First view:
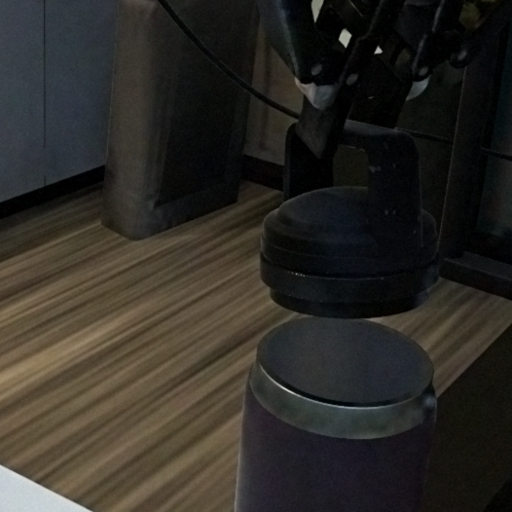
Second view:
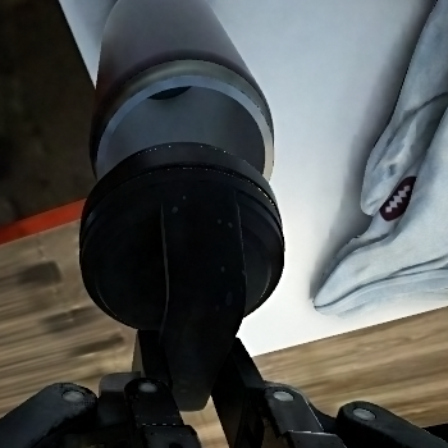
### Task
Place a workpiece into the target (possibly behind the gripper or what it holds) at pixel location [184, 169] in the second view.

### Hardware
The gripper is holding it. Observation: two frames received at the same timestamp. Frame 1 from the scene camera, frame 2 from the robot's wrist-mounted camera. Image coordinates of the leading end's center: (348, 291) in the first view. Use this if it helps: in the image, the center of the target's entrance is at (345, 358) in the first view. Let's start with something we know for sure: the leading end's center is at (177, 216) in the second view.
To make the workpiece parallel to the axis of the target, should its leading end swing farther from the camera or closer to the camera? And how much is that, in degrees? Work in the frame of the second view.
10° farther
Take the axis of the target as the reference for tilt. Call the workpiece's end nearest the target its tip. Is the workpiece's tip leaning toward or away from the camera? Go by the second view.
It's leaning toward the camera.
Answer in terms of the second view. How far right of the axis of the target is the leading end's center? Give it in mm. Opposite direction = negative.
-6.3
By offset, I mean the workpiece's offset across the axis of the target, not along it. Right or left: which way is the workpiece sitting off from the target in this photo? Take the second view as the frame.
left
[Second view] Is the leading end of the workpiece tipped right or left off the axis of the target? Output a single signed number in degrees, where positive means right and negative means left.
3
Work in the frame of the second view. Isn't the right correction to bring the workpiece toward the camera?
Yes
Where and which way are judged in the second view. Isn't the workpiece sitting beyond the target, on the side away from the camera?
Yes
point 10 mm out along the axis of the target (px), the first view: (347, 338)
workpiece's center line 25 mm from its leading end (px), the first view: (349, 236)
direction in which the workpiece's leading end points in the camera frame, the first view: [0.01, 0.97, 0.24]
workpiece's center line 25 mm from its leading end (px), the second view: (180, 260)
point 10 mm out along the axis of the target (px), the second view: (186, 179)
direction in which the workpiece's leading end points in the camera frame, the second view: [0.01, -0.77, 0.64]
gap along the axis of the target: 28.1 mm
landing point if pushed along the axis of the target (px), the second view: (172, 184)
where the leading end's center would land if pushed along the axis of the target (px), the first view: (342, 347)
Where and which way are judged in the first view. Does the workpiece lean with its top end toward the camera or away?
away
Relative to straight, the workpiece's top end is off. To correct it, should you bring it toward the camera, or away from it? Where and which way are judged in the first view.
toward
